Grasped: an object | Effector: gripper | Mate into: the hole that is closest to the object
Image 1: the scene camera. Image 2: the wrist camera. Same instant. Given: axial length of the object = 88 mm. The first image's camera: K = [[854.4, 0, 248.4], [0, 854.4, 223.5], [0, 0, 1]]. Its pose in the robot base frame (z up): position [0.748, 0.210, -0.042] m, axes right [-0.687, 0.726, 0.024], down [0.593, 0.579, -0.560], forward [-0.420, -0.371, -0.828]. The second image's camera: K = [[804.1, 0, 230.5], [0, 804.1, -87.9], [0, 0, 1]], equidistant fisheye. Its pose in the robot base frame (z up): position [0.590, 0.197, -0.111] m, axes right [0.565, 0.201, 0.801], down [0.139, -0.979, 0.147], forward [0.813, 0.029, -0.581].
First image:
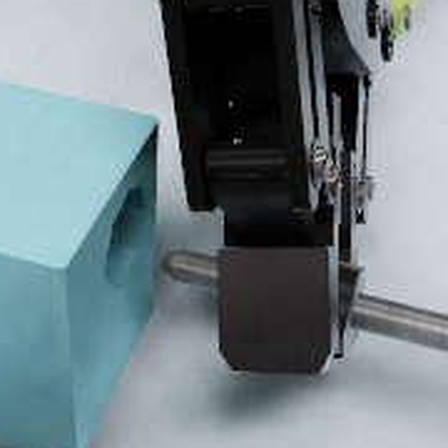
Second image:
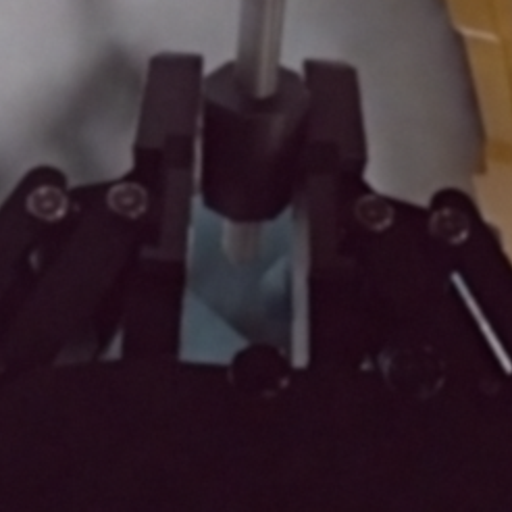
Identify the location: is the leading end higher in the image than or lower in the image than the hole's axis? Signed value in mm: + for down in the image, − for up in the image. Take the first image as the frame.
2.1
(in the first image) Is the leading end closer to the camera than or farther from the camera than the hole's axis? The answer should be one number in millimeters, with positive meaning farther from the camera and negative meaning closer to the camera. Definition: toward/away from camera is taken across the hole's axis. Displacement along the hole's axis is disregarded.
12.0
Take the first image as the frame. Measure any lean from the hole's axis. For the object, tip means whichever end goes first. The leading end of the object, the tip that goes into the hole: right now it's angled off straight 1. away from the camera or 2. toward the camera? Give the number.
1
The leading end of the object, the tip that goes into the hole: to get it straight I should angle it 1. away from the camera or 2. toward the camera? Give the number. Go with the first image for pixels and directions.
2
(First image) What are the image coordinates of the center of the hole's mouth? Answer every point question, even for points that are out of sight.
(125, 239)
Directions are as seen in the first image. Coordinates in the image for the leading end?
(164, 261)
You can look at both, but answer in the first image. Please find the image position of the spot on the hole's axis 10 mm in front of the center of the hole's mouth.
(183, 253)
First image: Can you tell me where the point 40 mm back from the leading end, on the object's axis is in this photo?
(383, 317)
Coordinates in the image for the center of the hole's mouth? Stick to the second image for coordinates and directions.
(315, 288)
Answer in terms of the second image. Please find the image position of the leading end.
(240, 259)
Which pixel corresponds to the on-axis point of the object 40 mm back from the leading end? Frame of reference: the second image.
(258, 54)
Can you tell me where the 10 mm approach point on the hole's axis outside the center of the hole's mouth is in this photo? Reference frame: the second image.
(313, 245)
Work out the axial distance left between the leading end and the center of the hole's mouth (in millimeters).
4.6 mm
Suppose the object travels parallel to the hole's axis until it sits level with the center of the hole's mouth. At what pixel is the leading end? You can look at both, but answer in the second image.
(242, 278)
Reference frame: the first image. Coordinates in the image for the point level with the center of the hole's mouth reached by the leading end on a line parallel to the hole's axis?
(140, 255)
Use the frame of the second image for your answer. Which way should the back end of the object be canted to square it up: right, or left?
It should be canted left.
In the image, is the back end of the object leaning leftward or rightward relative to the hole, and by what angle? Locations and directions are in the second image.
Rightward, 8°
